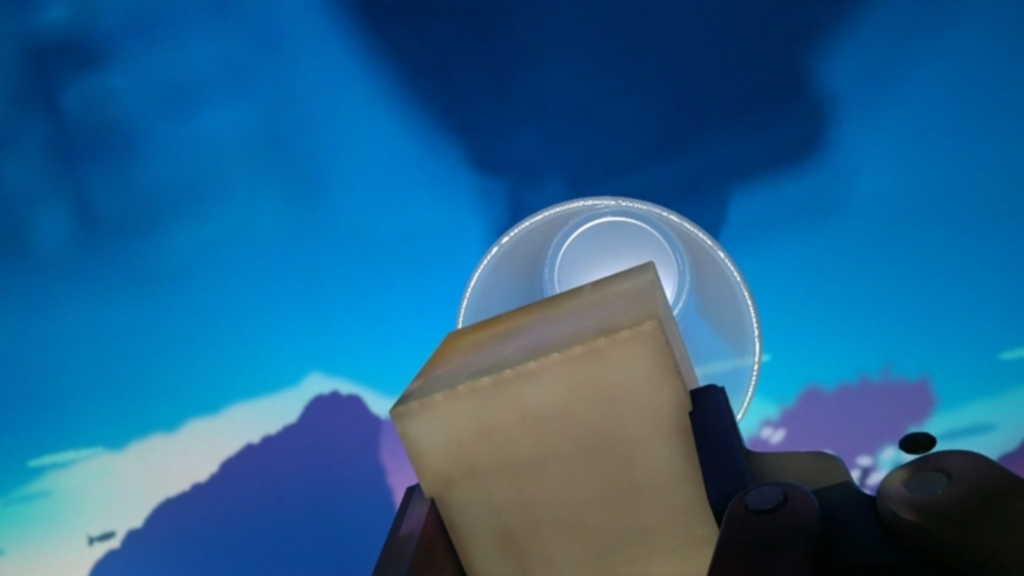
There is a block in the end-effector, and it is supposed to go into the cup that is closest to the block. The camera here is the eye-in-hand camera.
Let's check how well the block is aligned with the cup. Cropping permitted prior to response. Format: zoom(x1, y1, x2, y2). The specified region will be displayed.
zoom(390, 56, 910, 576)
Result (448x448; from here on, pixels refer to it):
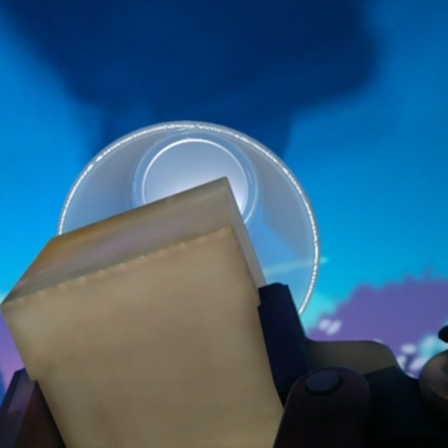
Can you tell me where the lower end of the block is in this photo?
(169, 294)
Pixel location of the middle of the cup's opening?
(184, 254)
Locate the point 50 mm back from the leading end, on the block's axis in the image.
(154, 379)
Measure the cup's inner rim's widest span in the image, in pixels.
253 px
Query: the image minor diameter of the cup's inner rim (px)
241 px
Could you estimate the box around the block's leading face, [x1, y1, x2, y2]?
[49, 174, 291, 402]
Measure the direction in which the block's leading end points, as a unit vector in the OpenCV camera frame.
[0.14, -0.22, 0.96]
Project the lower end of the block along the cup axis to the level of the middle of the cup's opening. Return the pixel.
(180, 242)
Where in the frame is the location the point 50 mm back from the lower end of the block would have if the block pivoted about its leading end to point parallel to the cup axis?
(154, 371)
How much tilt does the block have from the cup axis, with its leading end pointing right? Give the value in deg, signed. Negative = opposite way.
0
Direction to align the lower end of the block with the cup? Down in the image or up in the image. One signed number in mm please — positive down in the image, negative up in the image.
4.1
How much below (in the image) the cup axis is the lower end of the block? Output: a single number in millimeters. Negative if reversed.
-4.1
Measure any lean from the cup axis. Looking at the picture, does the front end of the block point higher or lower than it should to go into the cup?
higher
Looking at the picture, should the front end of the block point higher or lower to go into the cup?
lower
